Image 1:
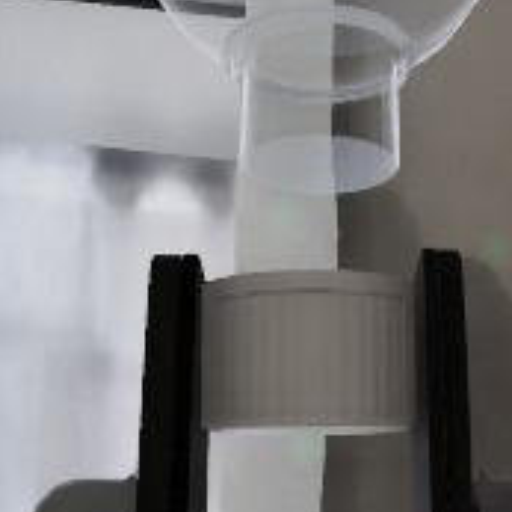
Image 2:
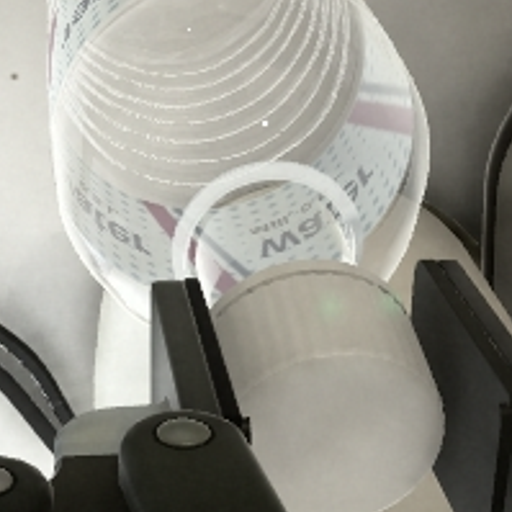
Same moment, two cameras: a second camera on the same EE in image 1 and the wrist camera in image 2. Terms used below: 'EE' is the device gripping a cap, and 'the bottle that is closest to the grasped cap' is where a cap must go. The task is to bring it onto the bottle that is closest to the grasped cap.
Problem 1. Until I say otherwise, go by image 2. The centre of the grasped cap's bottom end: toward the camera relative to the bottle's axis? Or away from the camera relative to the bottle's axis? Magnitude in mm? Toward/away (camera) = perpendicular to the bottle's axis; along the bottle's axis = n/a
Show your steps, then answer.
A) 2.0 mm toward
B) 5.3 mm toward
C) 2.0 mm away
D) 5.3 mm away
Image 2: leading end at (301, 350), bottle at (286, 308)
Image 1: leading end at (306, 290), bottle at (318, 167)
Let g be the gap along the axis, d the offset away from image 2's camera, and s the offset to the right in image 2
s ≈ 0.2 mm
In image 2 it looks 5.6 mm out along the axis: 0.53 g + 0.85 d = 5.6
In image 1 it looks 15.8 mm out along the axis: 0.93 g + 0.35 d - 0.12 s = 15.8
Solving: g = 19.0 mm, d = -5.3 mm
Answer: B

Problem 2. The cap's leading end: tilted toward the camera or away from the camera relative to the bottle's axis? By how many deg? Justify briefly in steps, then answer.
If it were straight, the cap would be seen about 34° from end-on
It's seen about 39° from end-on
Its back end leans 39 - 34 = 5° away from the camera, so its leading end points toward the camera
Answer: 5° toward

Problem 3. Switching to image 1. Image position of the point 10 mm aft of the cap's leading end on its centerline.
(307, 367)

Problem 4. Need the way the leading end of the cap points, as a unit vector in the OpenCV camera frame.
[-0.01, -0.93, 0.37]

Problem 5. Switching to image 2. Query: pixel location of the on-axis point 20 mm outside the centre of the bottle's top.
(312, 389)

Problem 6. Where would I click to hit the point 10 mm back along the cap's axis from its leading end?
(317, 401)

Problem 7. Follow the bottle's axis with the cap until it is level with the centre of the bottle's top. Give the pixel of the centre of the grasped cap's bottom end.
(276, 276)

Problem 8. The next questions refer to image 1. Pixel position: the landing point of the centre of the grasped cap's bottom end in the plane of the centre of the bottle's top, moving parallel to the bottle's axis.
(307, 153)
